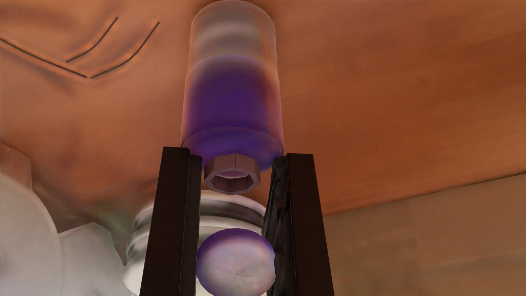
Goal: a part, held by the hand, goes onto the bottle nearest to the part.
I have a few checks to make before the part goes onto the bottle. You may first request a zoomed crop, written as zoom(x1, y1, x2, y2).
zoom(130, 86, 340, 296)
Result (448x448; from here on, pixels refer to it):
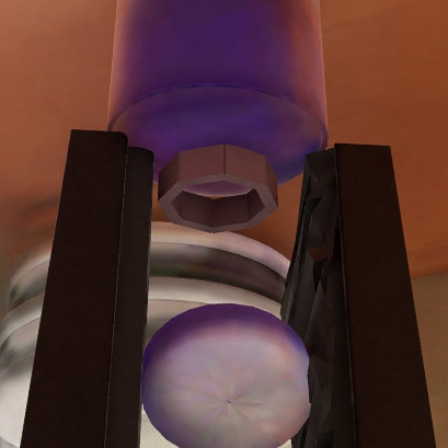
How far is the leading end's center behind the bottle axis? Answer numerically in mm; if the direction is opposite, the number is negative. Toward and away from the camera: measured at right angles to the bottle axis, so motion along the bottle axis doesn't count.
3.4
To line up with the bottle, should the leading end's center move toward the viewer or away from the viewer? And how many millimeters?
Toward, 3.4 mm
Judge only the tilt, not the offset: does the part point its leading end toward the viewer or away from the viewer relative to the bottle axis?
Away
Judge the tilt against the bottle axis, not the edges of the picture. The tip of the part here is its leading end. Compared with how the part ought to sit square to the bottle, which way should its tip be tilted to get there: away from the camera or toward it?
Toward it
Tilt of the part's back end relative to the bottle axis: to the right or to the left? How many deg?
Right, 1°
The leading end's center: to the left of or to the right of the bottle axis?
Right
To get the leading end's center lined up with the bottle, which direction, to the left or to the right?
Left
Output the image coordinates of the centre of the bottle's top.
(217, 204)
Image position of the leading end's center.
(226, 361)
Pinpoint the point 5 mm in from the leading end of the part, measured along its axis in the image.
(227, 389)
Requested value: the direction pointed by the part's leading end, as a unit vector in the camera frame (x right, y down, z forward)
[-0.07, -0.41, 0.91]
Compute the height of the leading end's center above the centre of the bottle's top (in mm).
17.5 mm
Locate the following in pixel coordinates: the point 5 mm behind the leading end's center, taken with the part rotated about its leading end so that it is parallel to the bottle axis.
(226, 406)
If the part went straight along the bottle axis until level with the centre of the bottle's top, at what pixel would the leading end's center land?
(226, 219)
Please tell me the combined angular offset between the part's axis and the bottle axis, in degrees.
32°
